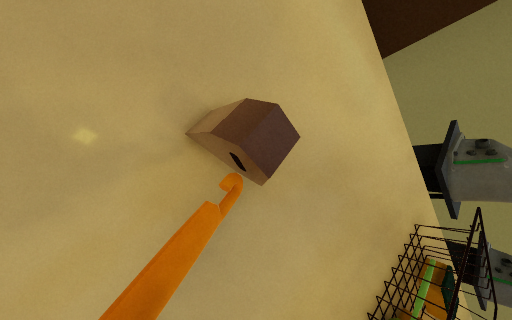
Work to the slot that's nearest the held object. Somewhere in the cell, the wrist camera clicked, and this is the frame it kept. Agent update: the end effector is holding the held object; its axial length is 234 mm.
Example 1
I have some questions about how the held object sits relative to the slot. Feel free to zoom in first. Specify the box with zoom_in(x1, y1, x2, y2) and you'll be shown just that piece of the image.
zoom_in(120, 90, 320, 290)
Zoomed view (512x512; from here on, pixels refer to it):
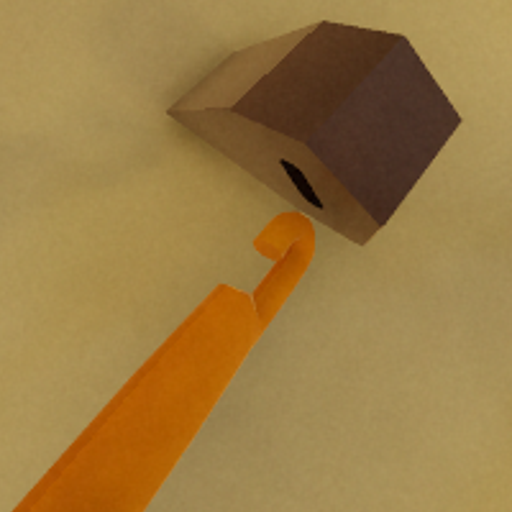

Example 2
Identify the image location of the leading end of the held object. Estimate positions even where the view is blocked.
[307, 224]

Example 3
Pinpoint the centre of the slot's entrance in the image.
[302, 185]

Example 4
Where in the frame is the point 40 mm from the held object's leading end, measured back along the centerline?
[180, 388]

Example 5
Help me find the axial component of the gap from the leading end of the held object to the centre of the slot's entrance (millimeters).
5 mm

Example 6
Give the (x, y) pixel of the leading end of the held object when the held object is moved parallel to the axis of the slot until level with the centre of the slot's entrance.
[322, 206]

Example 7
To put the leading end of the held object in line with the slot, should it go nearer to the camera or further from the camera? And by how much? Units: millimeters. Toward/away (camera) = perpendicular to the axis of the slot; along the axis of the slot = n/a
nearer, 3 mm

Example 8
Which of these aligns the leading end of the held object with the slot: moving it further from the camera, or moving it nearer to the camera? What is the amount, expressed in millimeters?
nearer, 3 mm

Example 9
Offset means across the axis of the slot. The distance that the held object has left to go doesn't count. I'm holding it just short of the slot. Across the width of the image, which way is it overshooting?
To the right.

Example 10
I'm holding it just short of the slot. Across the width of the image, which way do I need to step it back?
To the left.

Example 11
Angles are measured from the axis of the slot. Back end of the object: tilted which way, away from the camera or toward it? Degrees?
Toward the camera, 23°

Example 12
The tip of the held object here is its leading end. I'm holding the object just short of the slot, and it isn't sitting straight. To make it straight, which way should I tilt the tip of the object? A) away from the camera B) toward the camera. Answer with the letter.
B

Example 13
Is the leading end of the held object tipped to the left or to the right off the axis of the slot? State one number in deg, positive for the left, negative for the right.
1

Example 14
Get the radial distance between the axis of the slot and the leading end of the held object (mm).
7 mm
